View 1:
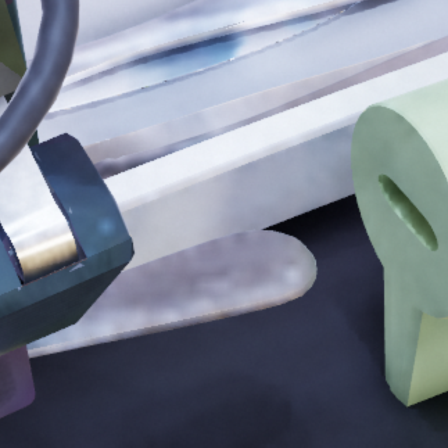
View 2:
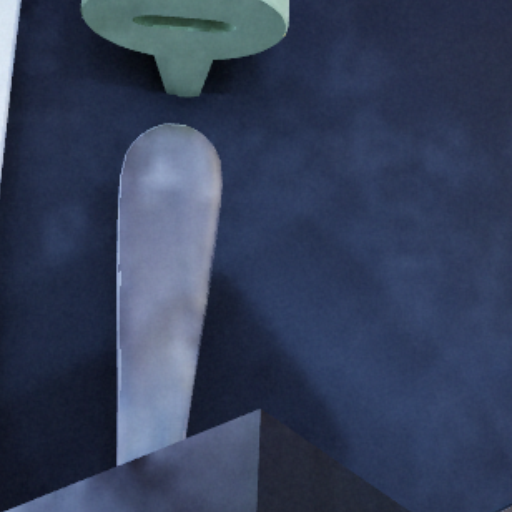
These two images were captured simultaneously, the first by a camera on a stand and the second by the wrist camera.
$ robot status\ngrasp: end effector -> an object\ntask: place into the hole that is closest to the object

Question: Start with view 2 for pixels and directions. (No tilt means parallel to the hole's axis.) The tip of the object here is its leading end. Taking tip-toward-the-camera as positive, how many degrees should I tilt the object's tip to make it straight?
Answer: 6 degrees

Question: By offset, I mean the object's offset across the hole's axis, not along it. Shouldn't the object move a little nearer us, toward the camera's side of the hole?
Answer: Yes

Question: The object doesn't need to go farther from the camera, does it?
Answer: No, it doesn't.
